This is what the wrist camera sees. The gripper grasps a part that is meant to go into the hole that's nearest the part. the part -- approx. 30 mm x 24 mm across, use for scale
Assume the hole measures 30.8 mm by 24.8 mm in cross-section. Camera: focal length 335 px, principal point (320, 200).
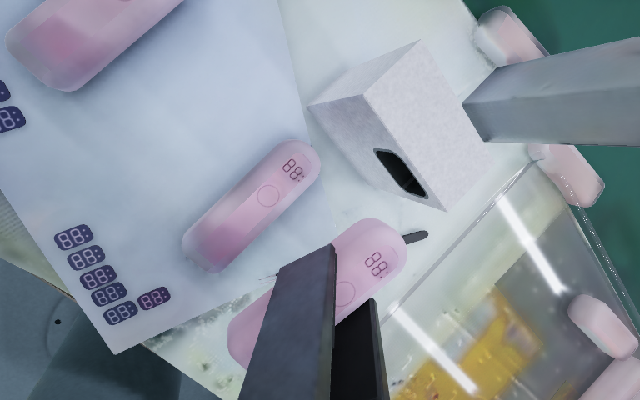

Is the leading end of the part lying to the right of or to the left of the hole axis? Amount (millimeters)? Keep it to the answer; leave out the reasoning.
19.6 mm right
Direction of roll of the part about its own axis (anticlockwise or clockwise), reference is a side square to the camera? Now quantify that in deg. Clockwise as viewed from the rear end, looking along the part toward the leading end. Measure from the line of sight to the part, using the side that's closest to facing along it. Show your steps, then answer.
Across its leading end, its midline runs from (389, 222) to (402, 243)
Square to the camera, that would run from (386, 221) to (405, 244)
So it's rolled about 34° clockwise
=> 34° clockwise
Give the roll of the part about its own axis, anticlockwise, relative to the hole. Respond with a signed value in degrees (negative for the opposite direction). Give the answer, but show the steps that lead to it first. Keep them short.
Across its leading end, its midline runs from (389, 222) to (402, 243)
Matched to the hole, that would run from (388, 222) to (402, 243)
So it's rolled about 1° clockwise
=> -1
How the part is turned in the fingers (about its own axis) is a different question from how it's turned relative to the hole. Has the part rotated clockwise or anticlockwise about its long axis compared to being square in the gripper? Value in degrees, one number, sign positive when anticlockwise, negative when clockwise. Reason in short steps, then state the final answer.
Across its leading end, its midline runs from (389, 222) to (402, 243)
Square in the fingers, that would run from (389, 222) to (402, 243)
So it's rolled about 0°
=> 0
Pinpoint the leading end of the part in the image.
(395, 232)
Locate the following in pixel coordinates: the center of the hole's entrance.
(400, 173)
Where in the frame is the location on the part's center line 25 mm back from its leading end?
(357, 263)
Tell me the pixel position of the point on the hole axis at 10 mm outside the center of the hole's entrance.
(386, 186)
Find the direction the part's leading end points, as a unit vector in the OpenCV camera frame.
[0.79, -0.61, 0.07]
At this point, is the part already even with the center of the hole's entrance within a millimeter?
No
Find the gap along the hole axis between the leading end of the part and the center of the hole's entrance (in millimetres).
23.7
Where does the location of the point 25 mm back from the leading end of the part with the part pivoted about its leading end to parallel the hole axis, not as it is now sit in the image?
(361, 268)
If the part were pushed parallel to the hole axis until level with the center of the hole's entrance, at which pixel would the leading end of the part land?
(427, 200)
